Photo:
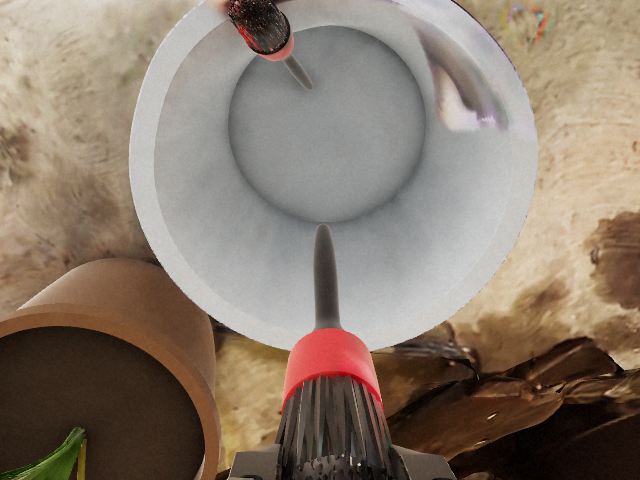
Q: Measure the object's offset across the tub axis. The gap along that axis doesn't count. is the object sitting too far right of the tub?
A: no
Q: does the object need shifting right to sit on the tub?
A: yes
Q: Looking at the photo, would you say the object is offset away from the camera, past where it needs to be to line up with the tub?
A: Yes
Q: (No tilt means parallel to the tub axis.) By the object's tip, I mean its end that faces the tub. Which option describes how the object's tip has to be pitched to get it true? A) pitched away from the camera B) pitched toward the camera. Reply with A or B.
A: A
